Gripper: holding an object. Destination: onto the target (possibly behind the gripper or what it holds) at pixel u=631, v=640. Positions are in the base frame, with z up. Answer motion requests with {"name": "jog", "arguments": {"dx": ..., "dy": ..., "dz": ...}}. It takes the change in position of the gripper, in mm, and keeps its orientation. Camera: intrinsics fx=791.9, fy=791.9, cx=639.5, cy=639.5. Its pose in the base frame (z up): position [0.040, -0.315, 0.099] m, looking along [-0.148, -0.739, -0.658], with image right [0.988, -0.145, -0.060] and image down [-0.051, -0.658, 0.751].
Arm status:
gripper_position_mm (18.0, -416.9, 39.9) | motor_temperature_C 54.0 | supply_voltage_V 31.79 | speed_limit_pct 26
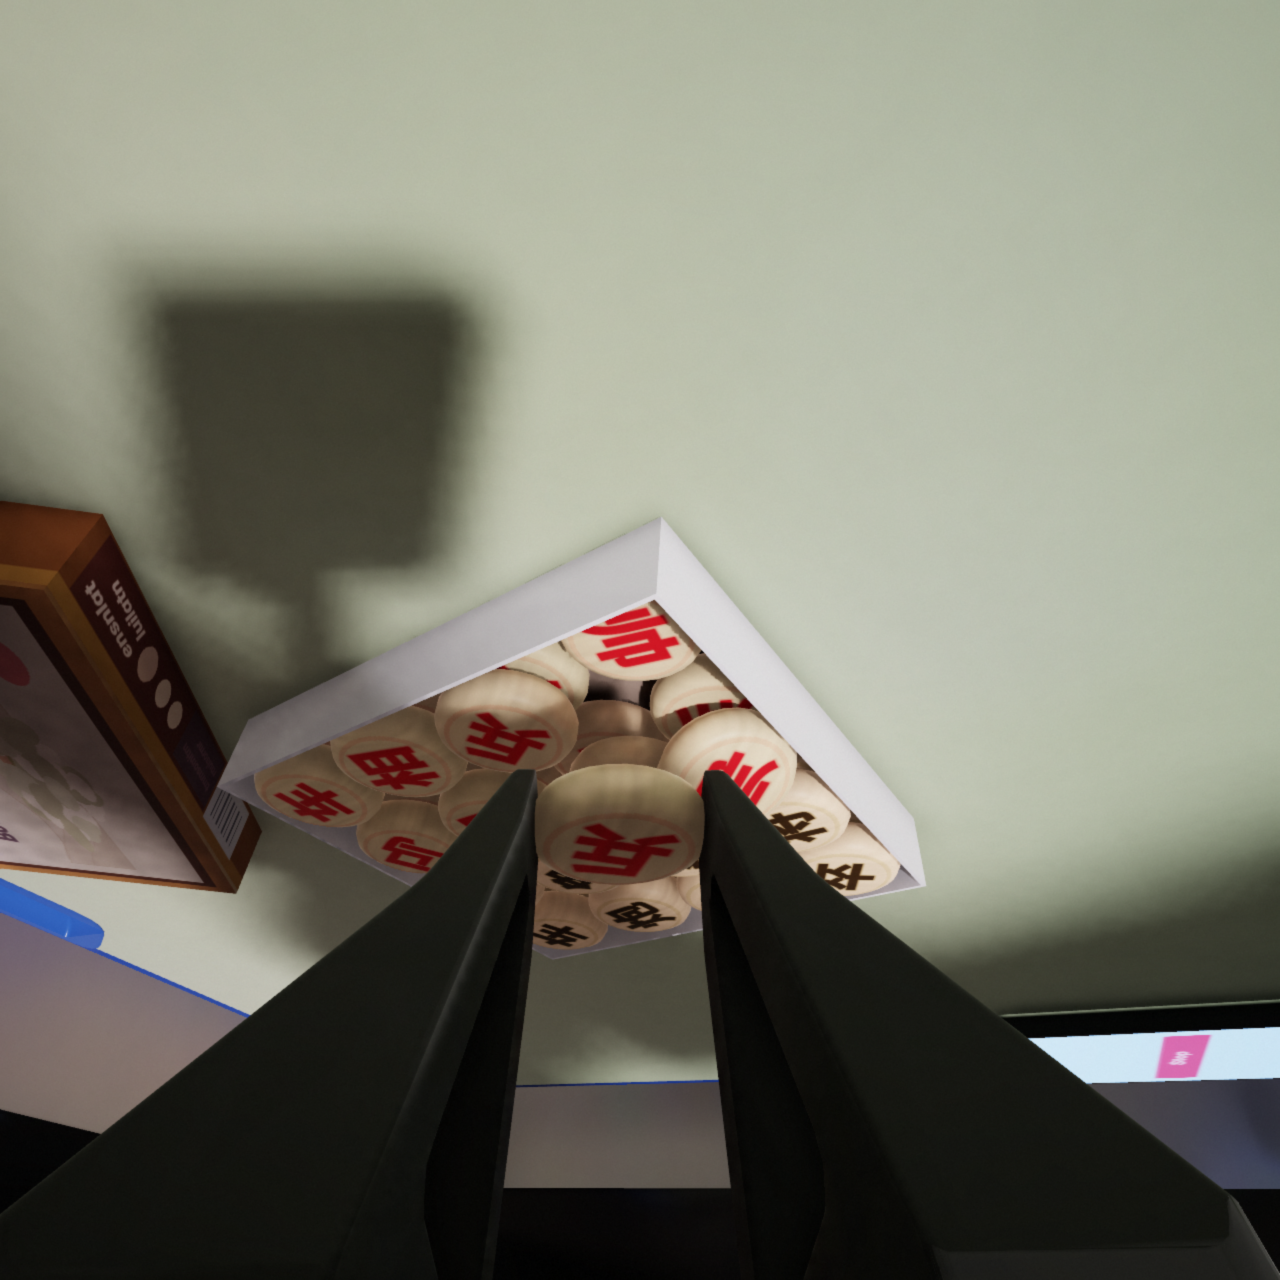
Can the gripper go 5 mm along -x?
{"name": "jog", "arguments": {"dx": -5.0, "dy": 0.0, "dz": 0.0}}
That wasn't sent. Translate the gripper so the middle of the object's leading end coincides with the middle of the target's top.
{"name": "jog", "arguments": {"dx": 0.5, "dy": 4.3, "dz": -28.9}}
